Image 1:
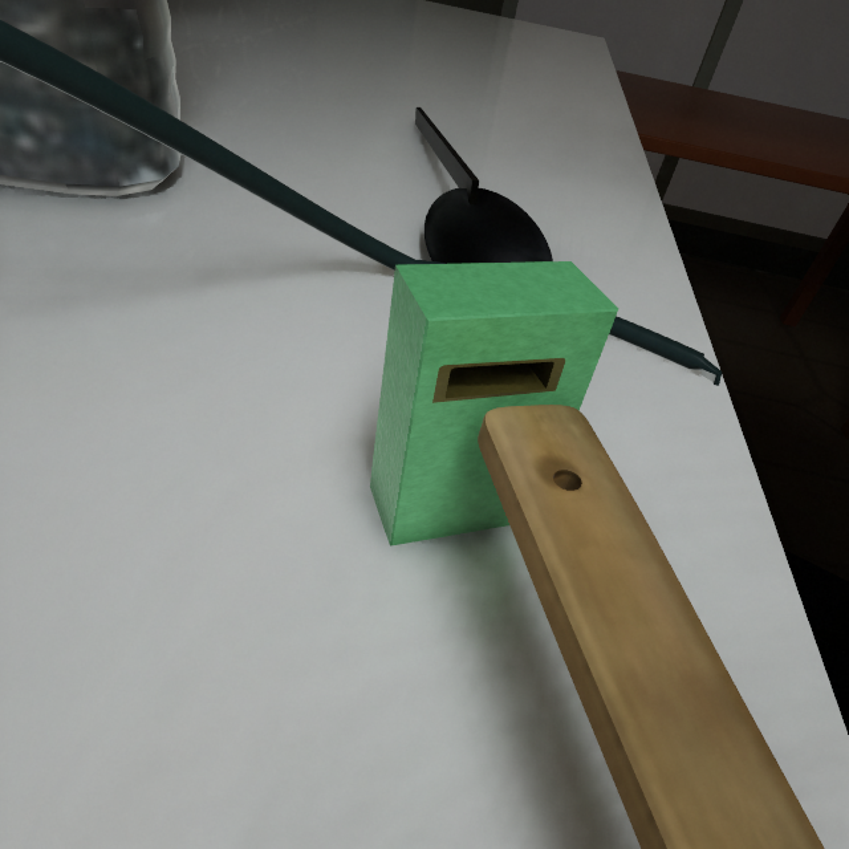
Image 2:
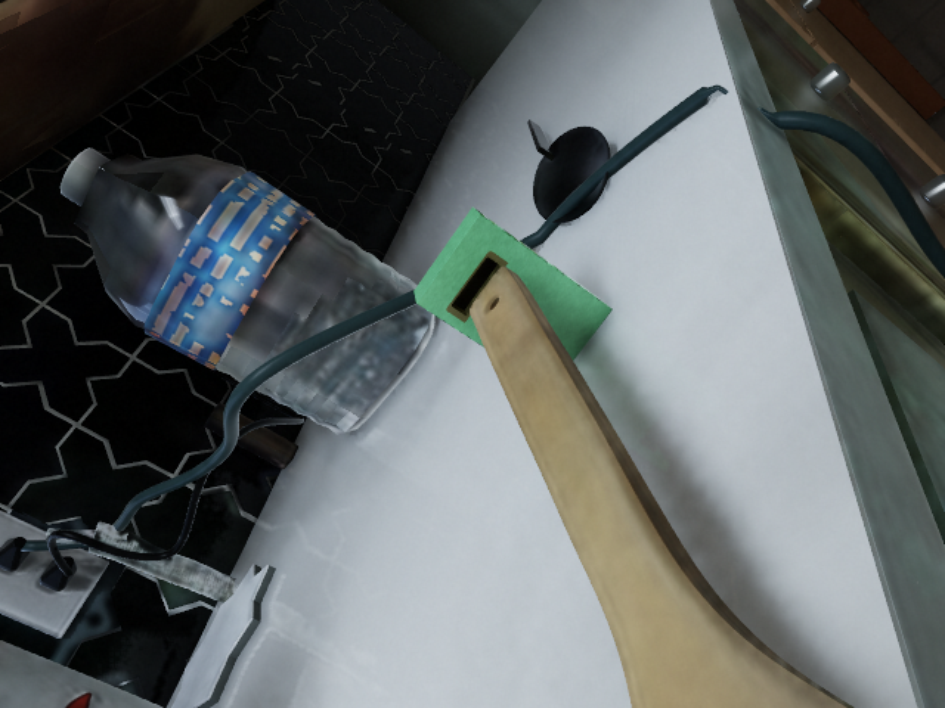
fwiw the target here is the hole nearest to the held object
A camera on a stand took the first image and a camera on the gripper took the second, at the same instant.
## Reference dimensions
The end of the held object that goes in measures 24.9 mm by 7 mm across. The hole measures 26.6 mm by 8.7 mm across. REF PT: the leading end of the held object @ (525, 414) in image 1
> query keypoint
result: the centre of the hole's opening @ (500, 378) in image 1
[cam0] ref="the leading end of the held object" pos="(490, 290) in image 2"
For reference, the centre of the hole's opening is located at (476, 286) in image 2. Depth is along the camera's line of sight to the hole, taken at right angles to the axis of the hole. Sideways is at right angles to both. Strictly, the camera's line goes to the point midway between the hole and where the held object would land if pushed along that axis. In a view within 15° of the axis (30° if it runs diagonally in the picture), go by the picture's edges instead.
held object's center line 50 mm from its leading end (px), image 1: (622, 614)
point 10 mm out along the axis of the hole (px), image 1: (518, 405)
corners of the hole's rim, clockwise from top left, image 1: (451, 368), (555, 359), (546, 388), (444, 398)
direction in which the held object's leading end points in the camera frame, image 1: [-0.23, -0.71, 0.66]
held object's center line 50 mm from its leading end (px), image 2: (514, 335)
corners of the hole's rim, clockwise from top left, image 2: (486, 255), (502, 267), (466, 316), (450, 305)
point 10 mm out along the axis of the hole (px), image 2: (479, 291)
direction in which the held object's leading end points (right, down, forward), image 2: [-0.15, -0.41, 0.90]
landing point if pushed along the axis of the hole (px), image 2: (487, 285)
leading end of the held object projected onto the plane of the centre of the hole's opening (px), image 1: (509, 390)
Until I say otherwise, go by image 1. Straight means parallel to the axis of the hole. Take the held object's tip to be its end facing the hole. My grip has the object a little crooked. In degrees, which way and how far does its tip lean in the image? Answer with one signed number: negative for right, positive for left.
-6°
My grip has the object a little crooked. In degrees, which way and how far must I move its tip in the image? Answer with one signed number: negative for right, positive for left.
6°
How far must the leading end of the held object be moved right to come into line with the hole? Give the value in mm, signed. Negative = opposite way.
0
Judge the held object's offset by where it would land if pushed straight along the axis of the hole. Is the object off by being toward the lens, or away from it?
Away from the lens, 5 mm.
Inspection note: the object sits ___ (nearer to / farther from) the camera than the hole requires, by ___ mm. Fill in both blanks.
Farther from, 5 mm
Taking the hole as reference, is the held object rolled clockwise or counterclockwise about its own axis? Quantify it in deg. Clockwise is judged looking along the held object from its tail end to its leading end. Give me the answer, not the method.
counterclockwise, 1°
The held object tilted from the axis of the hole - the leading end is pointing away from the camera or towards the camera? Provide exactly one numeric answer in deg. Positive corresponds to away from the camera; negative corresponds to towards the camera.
-1
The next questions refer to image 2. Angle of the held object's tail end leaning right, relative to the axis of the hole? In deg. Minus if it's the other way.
1
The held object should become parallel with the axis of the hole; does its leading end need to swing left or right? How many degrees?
right, 1°
